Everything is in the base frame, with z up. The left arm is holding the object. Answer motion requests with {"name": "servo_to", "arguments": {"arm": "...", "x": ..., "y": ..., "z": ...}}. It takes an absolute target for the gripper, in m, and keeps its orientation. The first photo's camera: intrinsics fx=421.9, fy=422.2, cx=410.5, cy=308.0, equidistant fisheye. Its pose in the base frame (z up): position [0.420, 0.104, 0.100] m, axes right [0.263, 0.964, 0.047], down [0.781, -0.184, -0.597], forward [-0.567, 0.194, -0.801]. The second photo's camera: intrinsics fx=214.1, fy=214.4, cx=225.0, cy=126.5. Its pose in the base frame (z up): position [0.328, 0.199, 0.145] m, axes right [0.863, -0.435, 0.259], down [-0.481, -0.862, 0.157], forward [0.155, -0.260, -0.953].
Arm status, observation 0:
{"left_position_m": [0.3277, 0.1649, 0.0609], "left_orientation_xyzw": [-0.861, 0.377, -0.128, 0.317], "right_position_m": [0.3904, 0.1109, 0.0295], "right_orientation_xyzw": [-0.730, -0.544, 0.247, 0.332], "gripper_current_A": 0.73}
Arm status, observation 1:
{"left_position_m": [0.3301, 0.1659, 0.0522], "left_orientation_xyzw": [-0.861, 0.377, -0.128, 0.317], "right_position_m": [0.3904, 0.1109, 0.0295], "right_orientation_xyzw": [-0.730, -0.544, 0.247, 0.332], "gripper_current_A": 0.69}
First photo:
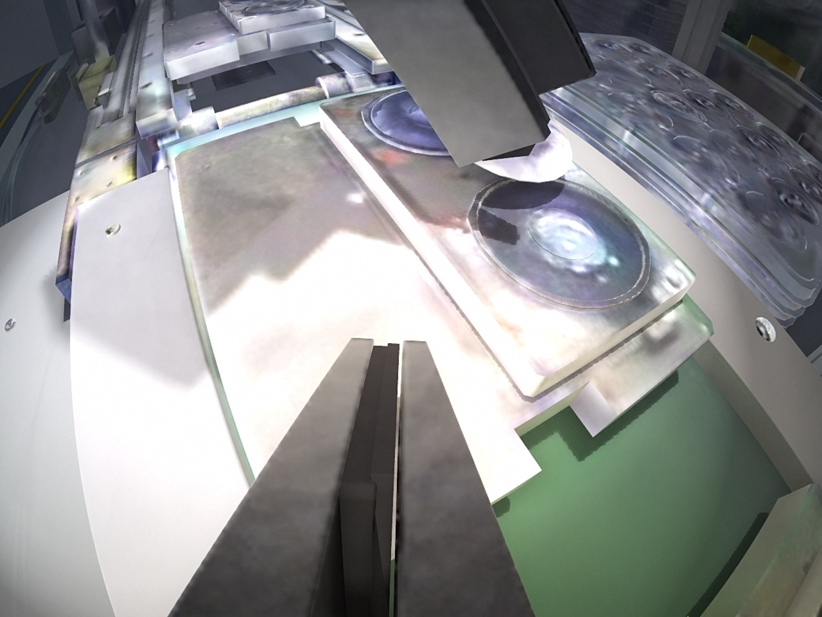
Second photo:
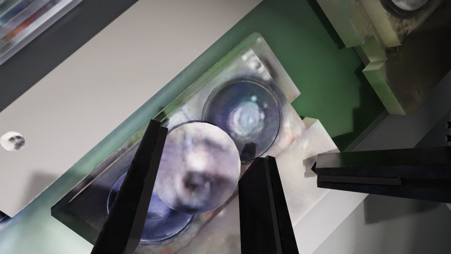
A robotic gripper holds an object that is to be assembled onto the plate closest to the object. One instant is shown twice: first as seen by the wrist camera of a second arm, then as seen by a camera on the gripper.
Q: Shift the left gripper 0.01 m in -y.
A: {"name": "servo_to", "arguments": {"arm": "left", "x": 0.3301, "y": 0.1559, "z": 0.0522}}
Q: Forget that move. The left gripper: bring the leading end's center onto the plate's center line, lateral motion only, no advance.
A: {"name": "servo_to", "arguments": {"arm": "left", "x": 0.3318, "y": 0.1625, "z": 0.0522}}
